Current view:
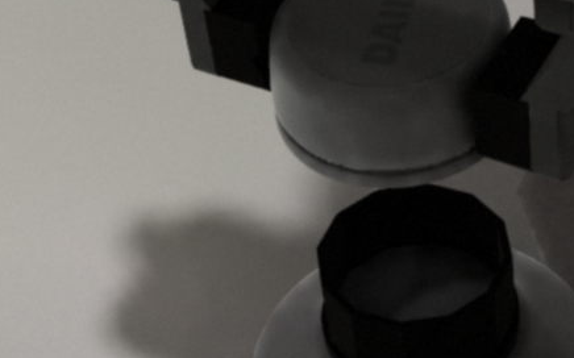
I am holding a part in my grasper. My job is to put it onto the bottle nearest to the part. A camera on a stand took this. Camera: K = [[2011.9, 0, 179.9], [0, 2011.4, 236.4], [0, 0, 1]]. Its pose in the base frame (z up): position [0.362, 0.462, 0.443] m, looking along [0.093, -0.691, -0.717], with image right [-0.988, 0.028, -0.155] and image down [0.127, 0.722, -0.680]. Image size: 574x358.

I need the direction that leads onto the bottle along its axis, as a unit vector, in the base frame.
[0.00, 0.00, -1.00]
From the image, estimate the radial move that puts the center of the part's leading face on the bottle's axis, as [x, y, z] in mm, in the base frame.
[-0.1, 4.4, 0.0]
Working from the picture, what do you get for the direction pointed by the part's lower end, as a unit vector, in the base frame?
[0.01, 0.00, -1.00]
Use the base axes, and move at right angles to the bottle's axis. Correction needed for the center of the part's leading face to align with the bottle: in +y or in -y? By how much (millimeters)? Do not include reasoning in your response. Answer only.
+y, 4.4 mm
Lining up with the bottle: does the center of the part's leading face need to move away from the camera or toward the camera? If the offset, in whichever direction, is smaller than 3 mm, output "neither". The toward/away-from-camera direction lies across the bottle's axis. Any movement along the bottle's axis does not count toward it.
Toward
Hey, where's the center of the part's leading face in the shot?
(395, 104)
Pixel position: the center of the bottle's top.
(413, 252)
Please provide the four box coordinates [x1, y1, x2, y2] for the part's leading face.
[276, 24, 518, 190]
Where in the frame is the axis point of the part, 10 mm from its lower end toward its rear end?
(391, 59)
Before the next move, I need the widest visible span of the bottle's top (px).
195 px
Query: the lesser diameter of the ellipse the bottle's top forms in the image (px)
142 px
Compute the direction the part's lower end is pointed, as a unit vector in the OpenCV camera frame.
[0.15, 0.68, 0.71]
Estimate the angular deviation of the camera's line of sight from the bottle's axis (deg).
43°
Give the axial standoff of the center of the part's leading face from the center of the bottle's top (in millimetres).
31.9 mm
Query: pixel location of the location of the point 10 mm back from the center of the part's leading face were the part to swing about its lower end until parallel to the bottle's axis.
(391, 59)
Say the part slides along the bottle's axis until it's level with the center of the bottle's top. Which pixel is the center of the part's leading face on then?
(409, 234)
